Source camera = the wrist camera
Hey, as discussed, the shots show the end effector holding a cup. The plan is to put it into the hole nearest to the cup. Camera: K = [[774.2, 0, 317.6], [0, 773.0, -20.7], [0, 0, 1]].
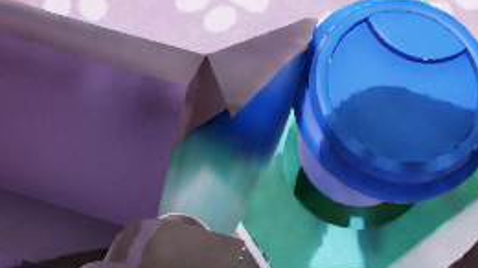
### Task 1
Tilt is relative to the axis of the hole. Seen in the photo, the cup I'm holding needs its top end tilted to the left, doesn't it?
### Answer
Yes

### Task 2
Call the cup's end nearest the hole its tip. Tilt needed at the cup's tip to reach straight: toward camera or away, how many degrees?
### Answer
Toward, 9°

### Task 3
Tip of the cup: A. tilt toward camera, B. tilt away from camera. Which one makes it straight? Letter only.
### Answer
A
